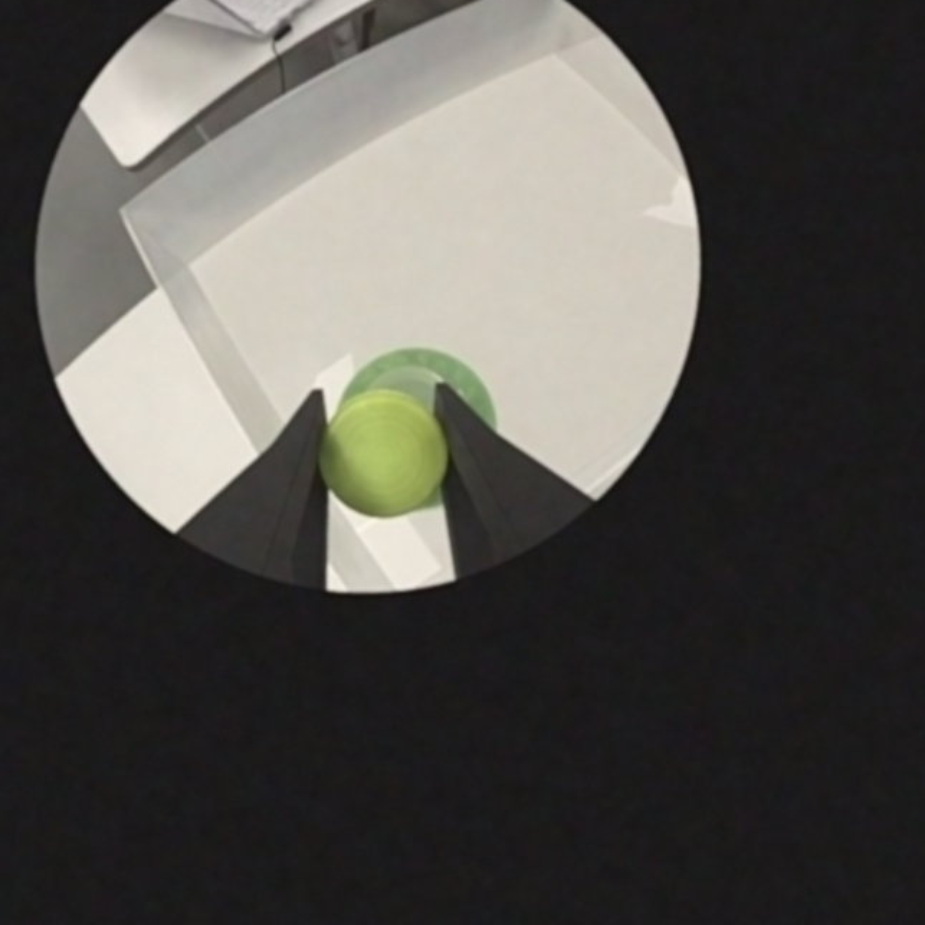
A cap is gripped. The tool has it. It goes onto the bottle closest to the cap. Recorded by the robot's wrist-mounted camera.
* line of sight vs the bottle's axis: 10°
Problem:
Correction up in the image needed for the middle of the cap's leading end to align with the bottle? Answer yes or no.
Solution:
yes
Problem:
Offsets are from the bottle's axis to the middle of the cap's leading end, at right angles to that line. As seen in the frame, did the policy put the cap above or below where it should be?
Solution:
Below
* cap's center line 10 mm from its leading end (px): (383, 456)
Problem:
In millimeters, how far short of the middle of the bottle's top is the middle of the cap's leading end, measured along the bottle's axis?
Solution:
Can't tell exactly when looking along the axis: probably 14 to 30 mm. A side view would settle it.
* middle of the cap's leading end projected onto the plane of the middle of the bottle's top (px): (391, 456)
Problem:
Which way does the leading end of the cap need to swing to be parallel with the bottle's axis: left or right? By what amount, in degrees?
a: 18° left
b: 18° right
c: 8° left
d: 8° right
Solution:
d
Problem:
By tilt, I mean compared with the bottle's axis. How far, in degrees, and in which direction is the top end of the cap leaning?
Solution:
8° to the right
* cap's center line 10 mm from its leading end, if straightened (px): (377, 448)
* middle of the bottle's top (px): (405, 409)
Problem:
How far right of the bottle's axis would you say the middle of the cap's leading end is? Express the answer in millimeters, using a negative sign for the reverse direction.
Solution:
-4
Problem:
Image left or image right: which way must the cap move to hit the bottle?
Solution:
Image right
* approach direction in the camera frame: [0.07, 0.11, 0.99]
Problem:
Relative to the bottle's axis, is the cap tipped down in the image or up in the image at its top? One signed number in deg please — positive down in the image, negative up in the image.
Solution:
11
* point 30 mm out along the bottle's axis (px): (395, 389)
